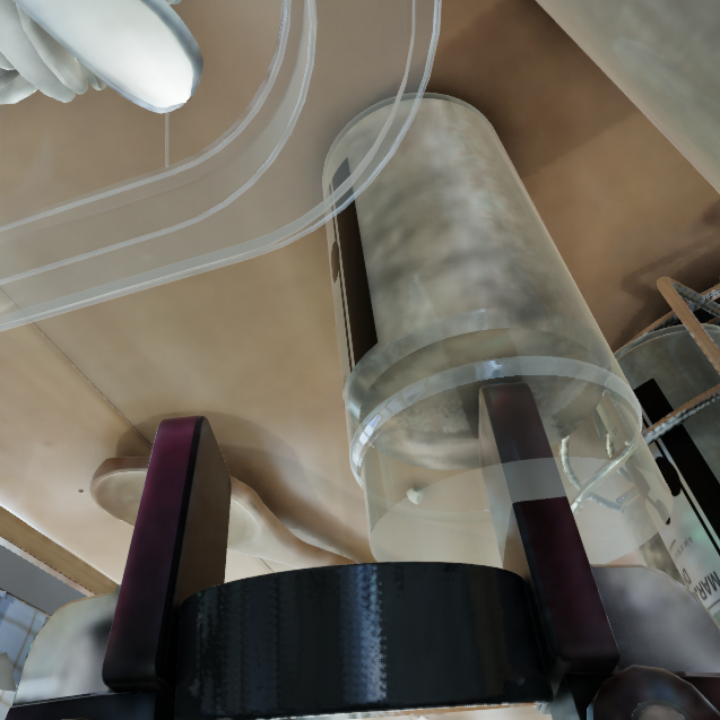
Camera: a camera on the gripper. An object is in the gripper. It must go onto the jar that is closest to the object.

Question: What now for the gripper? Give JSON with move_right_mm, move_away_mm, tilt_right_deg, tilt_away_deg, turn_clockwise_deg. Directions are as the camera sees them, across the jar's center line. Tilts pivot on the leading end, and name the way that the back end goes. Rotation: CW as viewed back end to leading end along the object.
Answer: {"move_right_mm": 23.0, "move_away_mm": 0.2, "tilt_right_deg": 1, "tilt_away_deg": -10, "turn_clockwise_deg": 0}

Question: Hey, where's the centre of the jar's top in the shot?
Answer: (516, 535)

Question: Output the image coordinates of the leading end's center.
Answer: (351, 600)

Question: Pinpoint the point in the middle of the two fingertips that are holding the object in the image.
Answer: (342, 423)

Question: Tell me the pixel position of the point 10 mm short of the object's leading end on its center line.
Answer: (359, 691)

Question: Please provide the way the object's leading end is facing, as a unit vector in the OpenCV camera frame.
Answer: [-0.05, -0.80, 0.60]

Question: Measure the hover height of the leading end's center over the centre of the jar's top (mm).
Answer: 5.5 mm

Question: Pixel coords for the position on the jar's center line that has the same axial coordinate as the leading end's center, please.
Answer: (529, 578)

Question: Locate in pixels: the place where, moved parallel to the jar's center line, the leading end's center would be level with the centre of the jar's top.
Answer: (347, 557)
